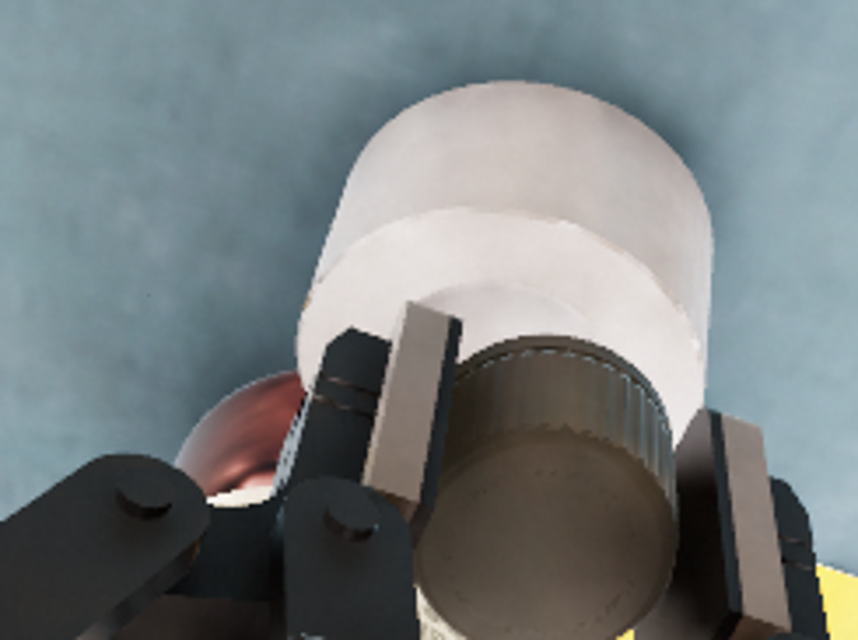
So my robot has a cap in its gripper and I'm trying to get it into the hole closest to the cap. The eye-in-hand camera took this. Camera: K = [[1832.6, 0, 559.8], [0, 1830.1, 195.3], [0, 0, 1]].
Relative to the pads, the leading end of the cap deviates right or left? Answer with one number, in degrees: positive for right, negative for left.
0
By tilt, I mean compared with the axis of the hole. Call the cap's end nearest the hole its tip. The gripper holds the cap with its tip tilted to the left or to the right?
The tip is tilted to the left.
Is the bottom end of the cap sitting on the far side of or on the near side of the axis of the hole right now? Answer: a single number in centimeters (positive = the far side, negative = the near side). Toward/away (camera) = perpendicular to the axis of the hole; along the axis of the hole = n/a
-1.78
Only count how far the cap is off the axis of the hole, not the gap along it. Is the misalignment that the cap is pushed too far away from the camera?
No
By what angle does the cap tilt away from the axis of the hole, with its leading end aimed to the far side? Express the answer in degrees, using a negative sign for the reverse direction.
+11
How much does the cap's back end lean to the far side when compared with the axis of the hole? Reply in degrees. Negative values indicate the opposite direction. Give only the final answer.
-11
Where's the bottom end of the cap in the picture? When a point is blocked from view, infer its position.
(545, 450)
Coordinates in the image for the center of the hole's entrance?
(498, 377)
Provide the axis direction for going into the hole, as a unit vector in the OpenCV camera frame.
[0.10, -0.57, 0.81]
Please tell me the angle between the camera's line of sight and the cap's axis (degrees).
33°
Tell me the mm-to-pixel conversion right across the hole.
7.4
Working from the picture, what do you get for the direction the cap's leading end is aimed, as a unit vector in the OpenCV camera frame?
[0.01, -0.42, 0.91]
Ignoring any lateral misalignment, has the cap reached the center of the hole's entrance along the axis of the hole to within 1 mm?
no
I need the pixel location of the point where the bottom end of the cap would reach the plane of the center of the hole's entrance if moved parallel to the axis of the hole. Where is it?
(572, 284)
